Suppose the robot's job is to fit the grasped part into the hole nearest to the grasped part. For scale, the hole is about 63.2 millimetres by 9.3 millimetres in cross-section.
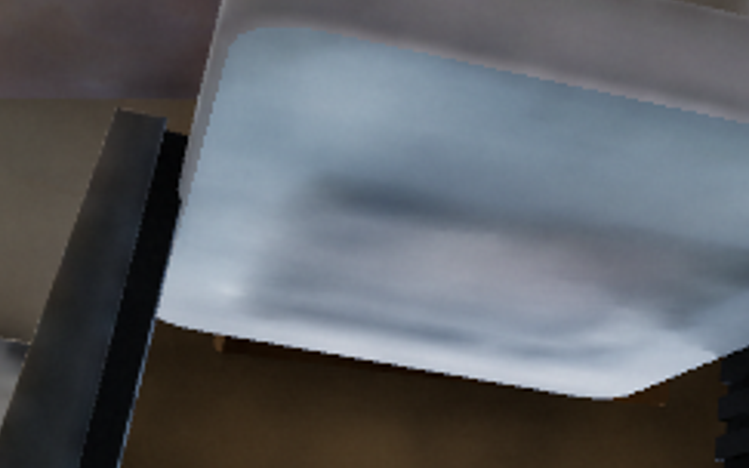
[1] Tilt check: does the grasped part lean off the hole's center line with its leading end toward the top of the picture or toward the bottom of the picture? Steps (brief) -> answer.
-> Leading end at (391, 334)
50 mm back along its center line: (507, 229)
If it were straight, that would be at (443, 288)
The difference has a component of 61.1 px toward the top of the picture
At about 10.57 px/mm, that's 61.1 / 10.57 = 5.8 mm
Its rear end leans asin(5.8 / 50) = 7° that way, so its leading end points toward the bottom of the picture
So: down
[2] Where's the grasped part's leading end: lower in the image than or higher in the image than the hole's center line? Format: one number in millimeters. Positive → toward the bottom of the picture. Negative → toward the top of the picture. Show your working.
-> Leading end at (391, 334), hole at (446, 345)
Gap along the axis ≈ 9.1 mm
Pushed straight in, it lands at (384, 339)
Its miss has a component of 5.1 px toward the top of the picture
Scale that way ≈ 7.37 px/mm
Offset = 5.1 / 7.37 = 0.7 mm
So: -0.7
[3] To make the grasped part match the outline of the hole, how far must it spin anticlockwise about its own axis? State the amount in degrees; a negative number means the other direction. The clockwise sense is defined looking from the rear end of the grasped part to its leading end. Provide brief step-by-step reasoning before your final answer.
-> Across its leading end, its midline runs from (169, 294) to (599, 371)
Matched to the hole, that would run from (168, 301) to (600, 364)
So it's rolled about 2° clockwise
So: 2
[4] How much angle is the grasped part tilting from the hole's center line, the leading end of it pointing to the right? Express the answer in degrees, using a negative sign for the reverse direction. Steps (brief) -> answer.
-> Leading end at (391, 334)
50 mm back along its center line: (507, 229)
If it were straight, that would be at (443, 288)
The difference has a component of 66.2 px to the right
At about 10.48 px/mm, that's 66.2 / 10.48 = 6.3 mm
Its rear end leans asin(6.3 / 50) = 7° that way, so its leading end points to the left
So: -7
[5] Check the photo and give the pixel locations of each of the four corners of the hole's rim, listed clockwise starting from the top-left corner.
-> (222, 282), (671, 339), (667, 407), (212, 351)
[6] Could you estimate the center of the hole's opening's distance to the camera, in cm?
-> 18.0 cm
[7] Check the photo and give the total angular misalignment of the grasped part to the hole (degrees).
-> 10
